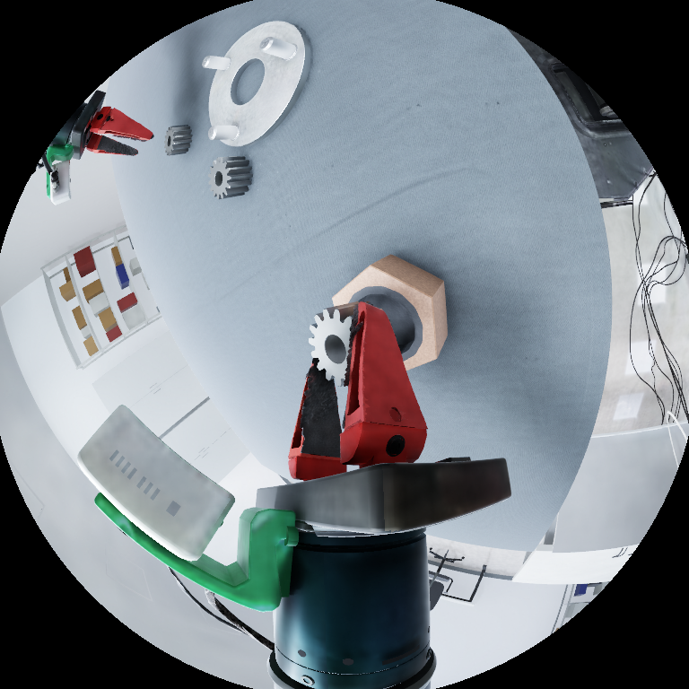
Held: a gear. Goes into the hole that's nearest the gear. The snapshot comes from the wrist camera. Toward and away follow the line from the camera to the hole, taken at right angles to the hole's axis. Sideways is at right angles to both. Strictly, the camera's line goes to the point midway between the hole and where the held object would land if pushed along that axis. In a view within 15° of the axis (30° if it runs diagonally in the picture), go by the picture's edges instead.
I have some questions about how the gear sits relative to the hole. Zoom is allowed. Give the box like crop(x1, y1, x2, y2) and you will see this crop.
crop(330, 260, 470, 400)
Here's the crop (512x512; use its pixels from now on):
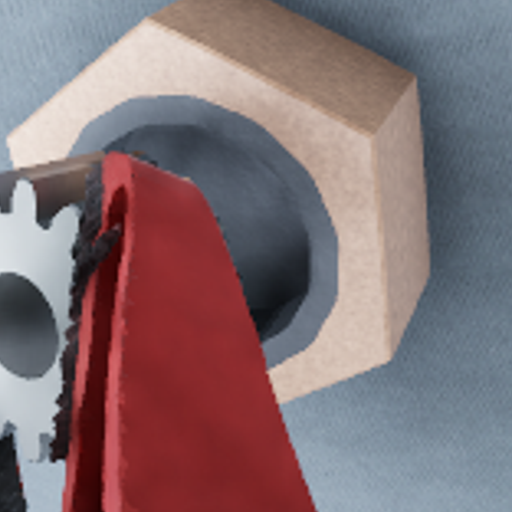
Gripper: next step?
Tilt the gear's back end 15.3° right and 4.4° to the far side, pivoting on its leading end. Shift the gear 3 mm right. Then guide it straight in.
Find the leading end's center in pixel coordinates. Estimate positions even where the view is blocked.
[130, 281]
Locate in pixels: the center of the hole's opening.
[189, 243]
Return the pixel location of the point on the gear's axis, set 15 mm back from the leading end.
[67, 306]
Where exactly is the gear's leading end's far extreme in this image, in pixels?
[62, 348]
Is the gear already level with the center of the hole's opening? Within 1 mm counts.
No
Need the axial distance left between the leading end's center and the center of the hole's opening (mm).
18 mm
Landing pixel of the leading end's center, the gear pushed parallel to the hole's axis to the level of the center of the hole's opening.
[179, 232]
